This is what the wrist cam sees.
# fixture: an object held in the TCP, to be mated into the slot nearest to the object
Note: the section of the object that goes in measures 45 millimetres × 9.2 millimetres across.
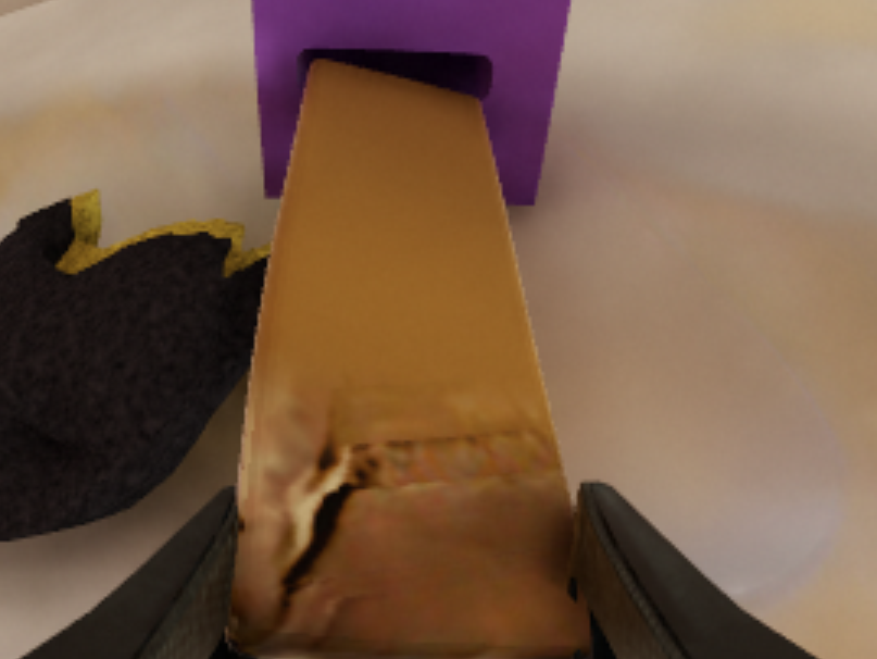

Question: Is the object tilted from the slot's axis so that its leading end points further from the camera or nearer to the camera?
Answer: Further

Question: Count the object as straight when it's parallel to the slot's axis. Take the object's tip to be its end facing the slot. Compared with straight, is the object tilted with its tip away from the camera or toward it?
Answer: It's tilted with its tip away from the camera.

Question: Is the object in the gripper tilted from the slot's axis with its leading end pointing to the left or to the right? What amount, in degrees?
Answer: 1° left

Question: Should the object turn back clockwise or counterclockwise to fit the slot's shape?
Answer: counterclockwise

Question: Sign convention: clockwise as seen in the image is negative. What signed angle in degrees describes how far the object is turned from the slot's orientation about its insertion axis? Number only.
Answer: -14

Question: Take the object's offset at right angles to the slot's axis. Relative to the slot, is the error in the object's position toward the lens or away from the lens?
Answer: Away from the lens

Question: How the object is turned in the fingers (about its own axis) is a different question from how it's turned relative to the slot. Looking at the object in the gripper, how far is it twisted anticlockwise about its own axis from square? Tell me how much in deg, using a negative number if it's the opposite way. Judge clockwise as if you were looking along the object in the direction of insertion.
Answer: -17
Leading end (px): (394, 88)
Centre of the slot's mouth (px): (394, 74)
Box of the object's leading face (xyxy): [311, 56, 476, 120]
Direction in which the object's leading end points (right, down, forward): [-0.04, -0.67, 0.74]
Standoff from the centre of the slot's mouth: 2.2 mm
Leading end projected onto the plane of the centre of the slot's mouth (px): (394, 84)
